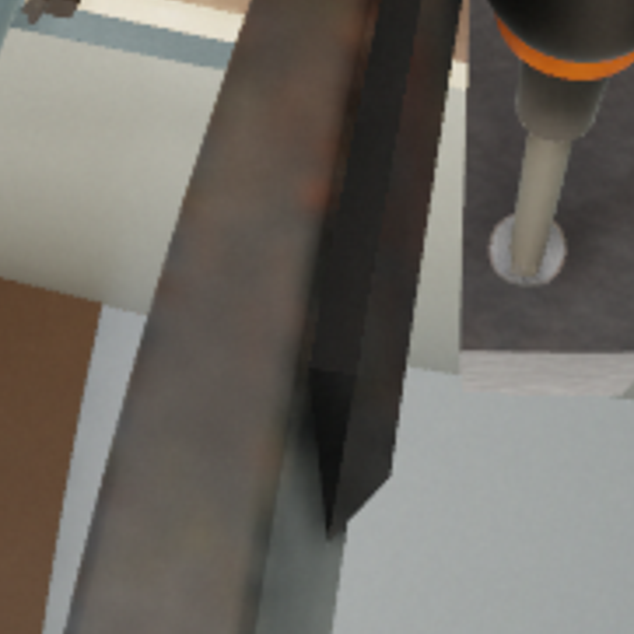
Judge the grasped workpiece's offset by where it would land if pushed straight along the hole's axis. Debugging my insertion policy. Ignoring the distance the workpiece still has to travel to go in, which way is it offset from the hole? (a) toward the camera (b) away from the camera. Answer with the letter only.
a

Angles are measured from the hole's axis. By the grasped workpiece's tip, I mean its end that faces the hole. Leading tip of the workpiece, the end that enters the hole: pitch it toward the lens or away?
Away

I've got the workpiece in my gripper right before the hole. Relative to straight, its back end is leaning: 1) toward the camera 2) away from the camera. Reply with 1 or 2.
2

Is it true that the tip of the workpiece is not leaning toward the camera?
No
